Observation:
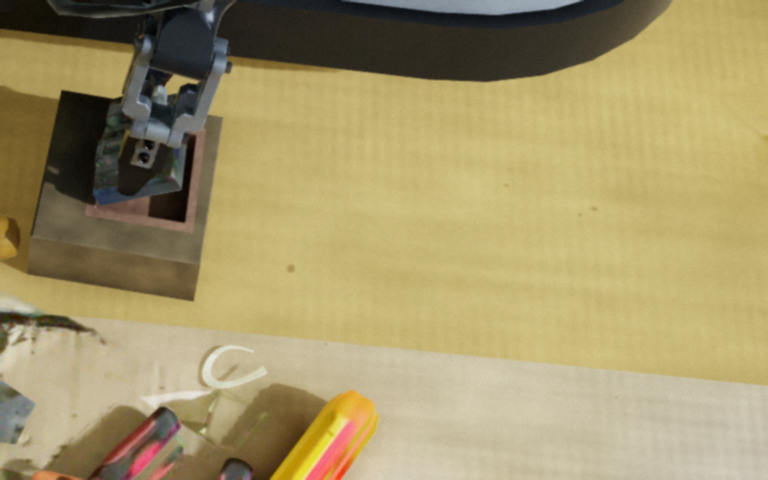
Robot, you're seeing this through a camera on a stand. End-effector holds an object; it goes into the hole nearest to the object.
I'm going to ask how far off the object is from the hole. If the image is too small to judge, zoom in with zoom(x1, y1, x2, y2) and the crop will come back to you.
zoom(30, 40, 230, 240)
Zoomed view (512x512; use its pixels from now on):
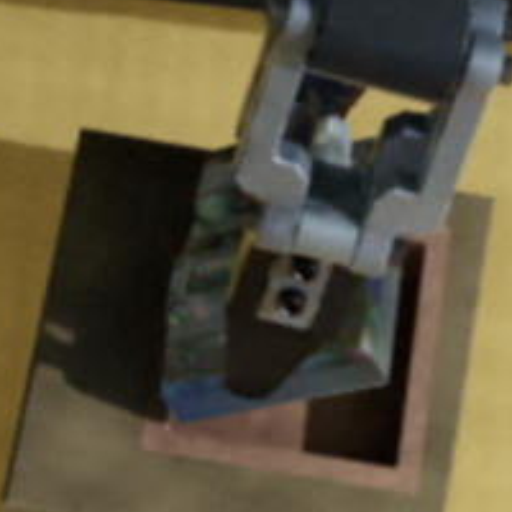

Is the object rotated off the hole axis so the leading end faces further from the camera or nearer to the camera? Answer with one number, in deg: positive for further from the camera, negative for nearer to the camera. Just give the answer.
-1

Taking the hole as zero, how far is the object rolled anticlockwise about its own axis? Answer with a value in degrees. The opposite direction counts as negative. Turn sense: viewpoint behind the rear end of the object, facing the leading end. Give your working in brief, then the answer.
Across its leading end, its midline runs from (197, 317) to (407, 273)
Matched to the hole, that would run from (198, 315) to (406, 274)
So it's rolled about 1° anticlockwise
Final answer: 1

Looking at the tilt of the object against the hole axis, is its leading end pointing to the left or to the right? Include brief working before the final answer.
Leading end at (301, 295)
10 mm back along its center line: (278, 261)
If it were straight, that would be at (306, 261)
The difference has a component of 28.2 px to the left
At about 5.48 px/mm, that's 28.2 / 5.48 = 5.1 mm
Its rear end leans asin(5.1 / 10) = 31° that way, so its leading end points to the right
Final answer: Right

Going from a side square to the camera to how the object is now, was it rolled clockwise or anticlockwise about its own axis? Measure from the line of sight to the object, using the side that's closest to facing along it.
Clockwise

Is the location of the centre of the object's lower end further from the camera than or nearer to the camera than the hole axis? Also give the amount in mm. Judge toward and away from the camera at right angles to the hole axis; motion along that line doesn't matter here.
Nearer, 0.2 mm

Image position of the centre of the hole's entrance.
(298, 334)

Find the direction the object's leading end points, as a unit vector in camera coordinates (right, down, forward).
[0.36, 0.59, 0.72]

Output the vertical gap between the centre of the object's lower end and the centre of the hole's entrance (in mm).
12.0 mm

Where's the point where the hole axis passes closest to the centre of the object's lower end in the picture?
(303, 294)

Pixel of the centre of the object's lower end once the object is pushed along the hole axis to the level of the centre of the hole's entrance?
(296, 334)
